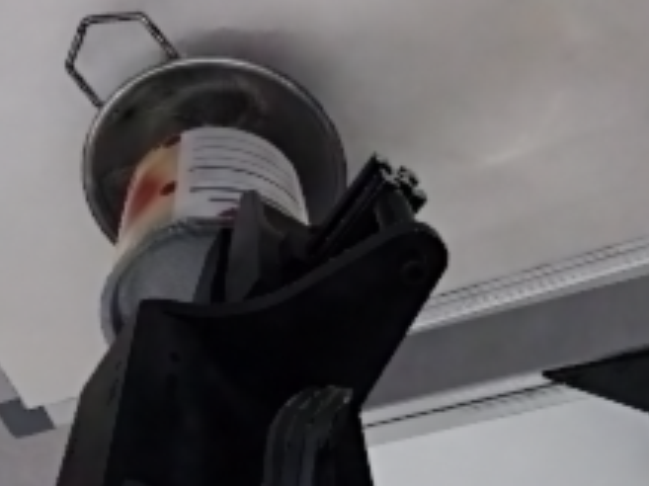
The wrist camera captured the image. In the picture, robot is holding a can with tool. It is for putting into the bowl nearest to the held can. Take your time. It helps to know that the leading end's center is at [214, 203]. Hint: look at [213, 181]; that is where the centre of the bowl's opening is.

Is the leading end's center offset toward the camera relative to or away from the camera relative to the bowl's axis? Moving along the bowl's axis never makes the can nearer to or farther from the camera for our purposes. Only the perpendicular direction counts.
Away

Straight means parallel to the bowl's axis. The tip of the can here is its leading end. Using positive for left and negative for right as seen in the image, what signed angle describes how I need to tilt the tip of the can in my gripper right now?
-4°

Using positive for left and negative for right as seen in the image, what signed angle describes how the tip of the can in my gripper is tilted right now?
4°

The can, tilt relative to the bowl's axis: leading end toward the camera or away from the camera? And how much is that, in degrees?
Toward, 1 degree
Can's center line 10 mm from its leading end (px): [215, 219]
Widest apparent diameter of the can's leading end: 174 px
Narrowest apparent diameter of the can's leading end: 147 px
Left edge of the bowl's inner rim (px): [91, 166]
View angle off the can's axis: 35 degrees
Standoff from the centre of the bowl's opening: 6.4 mm
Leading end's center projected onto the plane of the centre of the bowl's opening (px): [216, 193]
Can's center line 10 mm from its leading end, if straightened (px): [213, 219]
